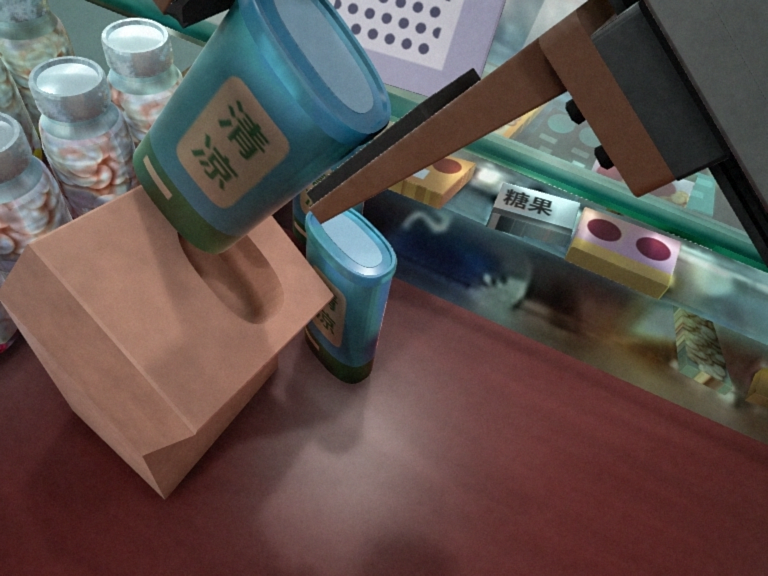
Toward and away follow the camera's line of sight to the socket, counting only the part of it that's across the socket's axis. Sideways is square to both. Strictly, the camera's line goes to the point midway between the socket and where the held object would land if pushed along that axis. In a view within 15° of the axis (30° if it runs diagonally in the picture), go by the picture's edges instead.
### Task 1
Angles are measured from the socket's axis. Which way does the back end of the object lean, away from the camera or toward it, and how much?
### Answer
Toward the camera, 5 degrees.
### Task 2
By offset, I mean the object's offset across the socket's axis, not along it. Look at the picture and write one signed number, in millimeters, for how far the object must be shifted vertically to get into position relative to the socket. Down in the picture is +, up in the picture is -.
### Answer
+24.4 mm
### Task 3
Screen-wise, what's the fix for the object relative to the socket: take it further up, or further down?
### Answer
Take it further down on the screen.
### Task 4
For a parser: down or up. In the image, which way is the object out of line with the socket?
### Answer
up
